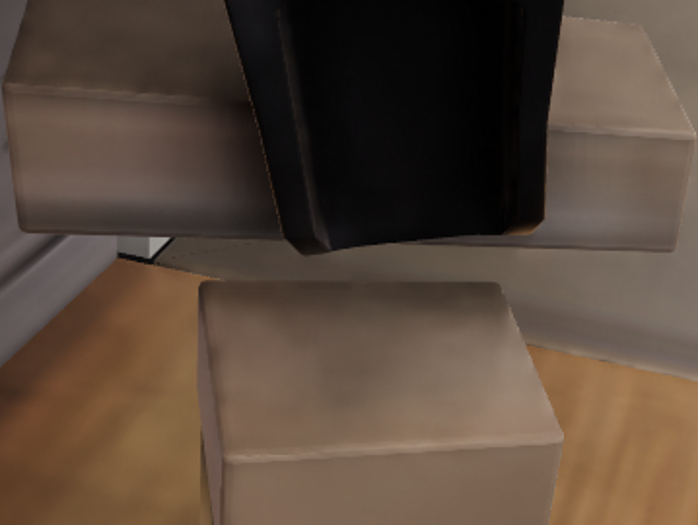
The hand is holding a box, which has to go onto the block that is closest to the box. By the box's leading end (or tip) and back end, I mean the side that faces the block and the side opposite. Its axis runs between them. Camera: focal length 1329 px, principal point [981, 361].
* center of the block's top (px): [380, 356]
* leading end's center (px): [373, 177]
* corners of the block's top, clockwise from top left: [195, 275], [502, 277], [570, 438], [219, 459]
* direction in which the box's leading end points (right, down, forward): [-0.27, 0.81, 0.52]
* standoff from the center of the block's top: 9 mm
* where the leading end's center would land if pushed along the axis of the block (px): [367, 250]

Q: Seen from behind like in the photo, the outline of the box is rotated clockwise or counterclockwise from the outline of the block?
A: clockwise

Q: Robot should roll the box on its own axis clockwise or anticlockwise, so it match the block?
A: anticlockwise

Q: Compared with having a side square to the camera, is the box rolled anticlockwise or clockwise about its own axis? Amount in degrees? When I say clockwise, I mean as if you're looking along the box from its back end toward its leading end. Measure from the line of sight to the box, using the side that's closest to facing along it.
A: anticlockwise, 4 degrees

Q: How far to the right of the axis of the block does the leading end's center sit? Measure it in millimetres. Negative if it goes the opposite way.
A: -2

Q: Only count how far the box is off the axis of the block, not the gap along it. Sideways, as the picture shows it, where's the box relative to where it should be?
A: Too far left

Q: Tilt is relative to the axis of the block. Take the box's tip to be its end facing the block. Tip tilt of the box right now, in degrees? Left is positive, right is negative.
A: -2°

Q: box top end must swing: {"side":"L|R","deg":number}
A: {"side":"R","deg":2}

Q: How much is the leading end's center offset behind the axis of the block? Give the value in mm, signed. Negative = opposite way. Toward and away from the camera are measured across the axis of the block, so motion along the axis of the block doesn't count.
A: +20

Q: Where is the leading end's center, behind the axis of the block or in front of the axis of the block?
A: behind

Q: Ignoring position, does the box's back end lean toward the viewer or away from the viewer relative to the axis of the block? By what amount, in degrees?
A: toward, 1 degree

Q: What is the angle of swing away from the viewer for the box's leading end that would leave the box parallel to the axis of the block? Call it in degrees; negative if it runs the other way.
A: -1
